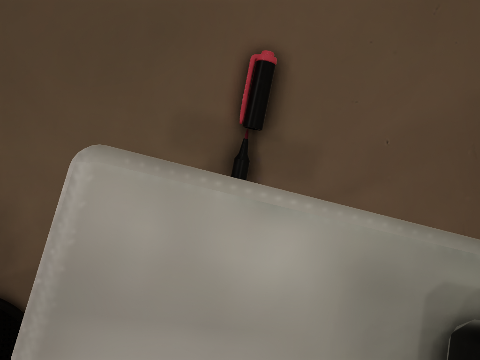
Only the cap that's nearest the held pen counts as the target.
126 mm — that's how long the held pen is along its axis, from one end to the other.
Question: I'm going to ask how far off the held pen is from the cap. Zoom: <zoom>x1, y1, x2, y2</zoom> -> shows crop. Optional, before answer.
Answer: <zoom>210, 90, 310, 190</zoom>
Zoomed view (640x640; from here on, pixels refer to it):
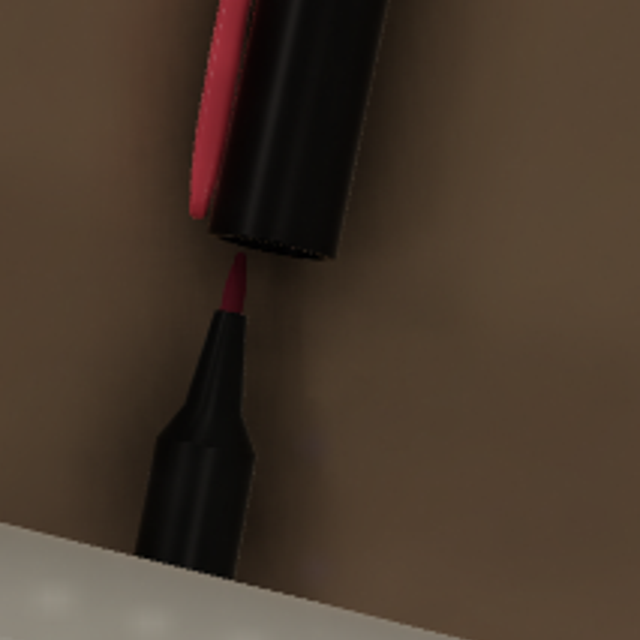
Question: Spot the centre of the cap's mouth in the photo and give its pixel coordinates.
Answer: [271, 248]
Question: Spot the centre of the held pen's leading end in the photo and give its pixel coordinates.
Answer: [242, 251]
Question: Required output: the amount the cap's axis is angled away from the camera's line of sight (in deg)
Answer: 85.2°
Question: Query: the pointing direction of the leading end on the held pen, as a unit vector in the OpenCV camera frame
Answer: [0.18, -0.98, -0.05]
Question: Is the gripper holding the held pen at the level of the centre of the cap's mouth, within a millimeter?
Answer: yes
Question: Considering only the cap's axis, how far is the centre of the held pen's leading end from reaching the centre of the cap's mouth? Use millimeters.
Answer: 0.6 mm
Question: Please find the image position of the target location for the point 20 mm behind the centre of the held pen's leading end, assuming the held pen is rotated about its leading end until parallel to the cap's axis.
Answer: [191, 496]
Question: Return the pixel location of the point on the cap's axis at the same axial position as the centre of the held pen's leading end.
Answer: [269, 255]
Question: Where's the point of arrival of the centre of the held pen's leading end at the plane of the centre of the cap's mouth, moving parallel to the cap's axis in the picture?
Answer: [243, 244]
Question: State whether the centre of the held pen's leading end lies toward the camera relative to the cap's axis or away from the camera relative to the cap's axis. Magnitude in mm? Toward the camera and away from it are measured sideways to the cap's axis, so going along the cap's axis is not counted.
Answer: Can't tell exactly from this view: probably between 2.0 mm toward and 10.0 mm away. A closer look or another angle would help.
